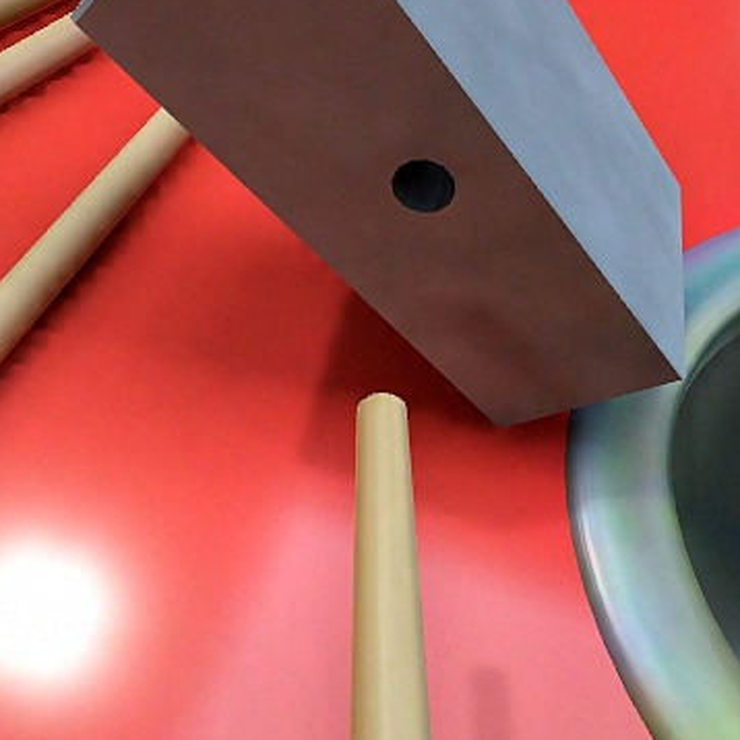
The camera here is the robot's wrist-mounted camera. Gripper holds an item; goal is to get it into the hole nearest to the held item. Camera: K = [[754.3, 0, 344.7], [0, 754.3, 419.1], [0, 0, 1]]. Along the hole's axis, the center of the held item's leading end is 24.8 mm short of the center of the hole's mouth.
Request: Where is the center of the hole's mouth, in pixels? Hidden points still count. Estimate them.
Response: (423,187)
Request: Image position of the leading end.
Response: (381,404)
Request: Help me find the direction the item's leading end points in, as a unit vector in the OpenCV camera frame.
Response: [0.01, -0.82, 0.57]
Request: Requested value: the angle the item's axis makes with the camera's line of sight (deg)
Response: 53.8
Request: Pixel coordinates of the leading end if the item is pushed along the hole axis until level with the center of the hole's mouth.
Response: (428,210)
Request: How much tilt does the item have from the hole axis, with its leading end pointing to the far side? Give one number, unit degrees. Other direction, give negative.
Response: 3.0
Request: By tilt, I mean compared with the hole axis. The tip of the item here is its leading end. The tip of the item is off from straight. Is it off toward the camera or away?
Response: away
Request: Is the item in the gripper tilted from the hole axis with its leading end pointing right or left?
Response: Left
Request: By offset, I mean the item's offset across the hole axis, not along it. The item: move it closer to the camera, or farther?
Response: Closer
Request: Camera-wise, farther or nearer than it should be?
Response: Farther
